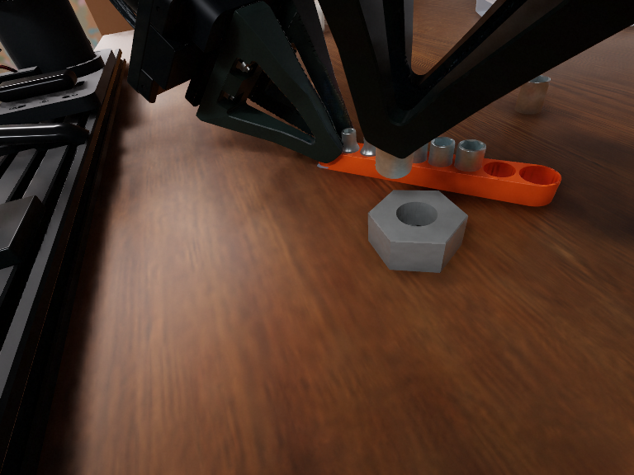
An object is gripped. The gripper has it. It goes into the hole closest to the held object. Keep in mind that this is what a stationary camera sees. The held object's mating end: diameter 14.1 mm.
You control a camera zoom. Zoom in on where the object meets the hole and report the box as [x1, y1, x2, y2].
[320, 120, 480, 280]
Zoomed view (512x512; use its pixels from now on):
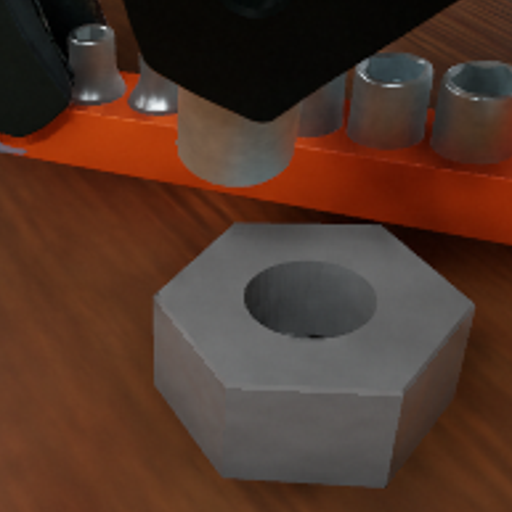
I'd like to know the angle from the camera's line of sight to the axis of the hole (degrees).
52°
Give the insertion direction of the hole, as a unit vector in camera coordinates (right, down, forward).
[0.11, 0.74, 0.66]
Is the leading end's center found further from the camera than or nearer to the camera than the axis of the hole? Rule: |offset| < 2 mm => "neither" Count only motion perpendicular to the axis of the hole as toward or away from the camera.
Further
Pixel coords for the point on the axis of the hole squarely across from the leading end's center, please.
(323, 166)
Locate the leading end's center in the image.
(234, 146)
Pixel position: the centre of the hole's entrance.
(309, 298)
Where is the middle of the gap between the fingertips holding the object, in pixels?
(235, 37)
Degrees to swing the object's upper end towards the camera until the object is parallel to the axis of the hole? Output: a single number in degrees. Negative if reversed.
-16
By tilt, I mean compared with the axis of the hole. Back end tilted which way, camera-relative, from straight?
Toward the camera.
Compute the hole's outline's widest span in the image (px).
133 px
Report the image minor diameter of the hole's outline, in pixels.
78 px
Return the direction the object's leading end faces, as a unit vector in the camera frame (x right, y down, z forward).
[0.10, 0.52, 0.85]
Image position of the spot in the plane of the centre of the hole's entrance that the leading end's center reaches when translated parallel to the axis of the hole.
(229, 274)
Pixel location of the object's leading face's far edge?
(240, 104)
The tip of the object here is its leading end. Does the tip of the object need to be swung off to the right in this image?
Yes.
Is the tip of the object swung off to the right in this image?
No.
